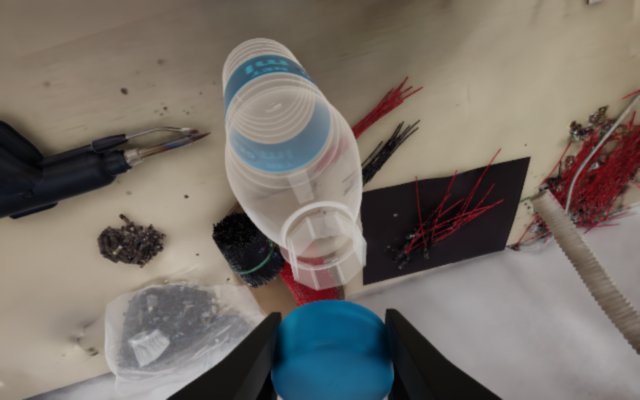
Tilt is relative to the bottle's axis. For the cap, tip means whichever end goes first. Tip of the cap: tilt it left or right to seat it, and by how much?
Left by 13°

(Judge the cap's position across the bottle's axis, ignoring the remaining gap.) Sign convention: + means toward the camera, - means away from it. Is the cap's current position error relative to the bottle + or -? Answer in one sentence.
The error is -.

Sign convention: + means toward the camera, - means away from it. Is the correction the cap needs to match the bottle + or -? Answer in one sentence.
The correction is +.

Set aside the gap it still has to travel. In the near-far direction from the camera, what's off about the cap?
It's too far from the camera.

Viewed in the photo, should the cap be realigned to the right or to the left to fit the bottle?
Right

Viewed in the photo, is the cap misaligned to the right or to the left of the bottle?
Left

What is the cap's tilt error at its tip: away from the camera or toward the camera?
The tip is off by 8° away from the camera.

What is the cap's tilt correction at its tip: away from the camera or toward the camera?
The tip needs 8° toward the camera.

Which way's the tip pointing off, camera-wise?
Away from the camera.
